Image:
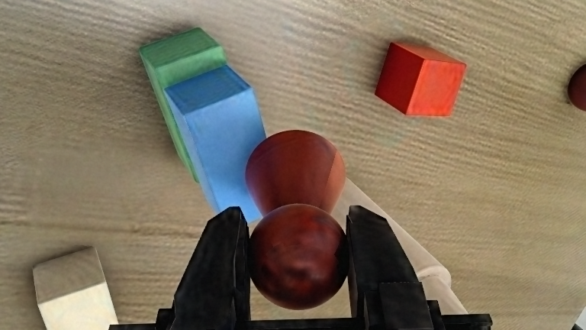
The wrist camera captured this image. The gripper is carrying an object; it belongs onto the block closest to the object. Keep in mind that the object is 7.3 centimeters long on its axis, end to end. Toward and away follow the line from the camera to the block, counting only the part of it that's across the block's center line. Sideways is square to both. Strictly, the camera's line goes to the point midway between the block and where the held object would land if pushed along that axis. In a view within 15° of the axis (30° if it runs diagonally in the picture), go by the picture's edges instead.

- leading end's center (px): x=295, y=175
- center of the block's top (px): x=239, y=165
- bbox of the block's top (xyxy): [183, 86, 286, 235]
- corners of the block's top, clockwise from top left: x=183, y=115, x=253, y=86, x=286, y=206, x=226, y=235
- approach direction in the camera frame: [-0.43, -0.44, 0.79]
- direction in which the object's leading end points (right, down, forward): [-0.01, -0.42, 0.91]
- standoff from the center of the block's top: 12 mm
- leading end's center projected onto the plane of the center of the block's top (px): x=282, y=161
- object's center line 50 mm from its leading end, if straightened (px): x=362, y=245
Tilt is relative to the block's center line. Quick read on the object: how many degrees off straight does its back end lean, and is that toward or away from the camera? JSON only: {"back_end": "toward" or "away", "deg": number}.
{"back_end": "toward", "deg": 18}
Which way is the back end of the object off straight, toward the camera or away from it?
Toward the camera, by 18°.
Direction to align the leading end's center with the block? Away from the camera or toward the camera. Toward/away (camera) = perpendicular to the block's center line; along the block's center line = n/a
toward
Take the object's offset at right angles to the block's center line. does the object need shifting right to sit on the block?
no
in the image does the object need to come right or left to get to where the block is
left
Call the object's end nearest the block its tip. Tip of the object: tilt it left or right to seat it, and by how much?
Left by 18°
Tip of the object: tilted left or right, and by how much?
Right by 18°
